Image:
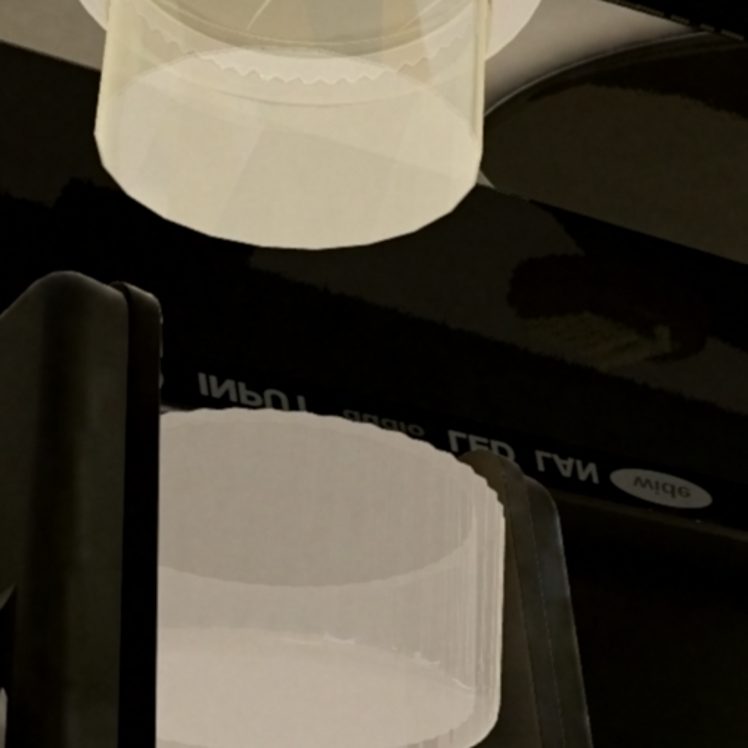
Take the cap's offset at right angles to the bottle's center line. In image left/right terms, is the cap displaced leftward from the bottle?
No
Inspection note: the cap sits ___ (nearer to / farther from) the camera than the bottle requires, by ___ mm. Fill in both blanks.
Farther from, 7.5 mm
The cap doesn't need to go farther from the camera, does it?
No, it doesn't.
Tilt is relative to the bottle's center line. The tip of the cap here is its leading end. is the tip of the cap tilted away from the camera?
yes
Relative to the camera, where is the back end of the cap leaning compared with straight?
Toward the camera
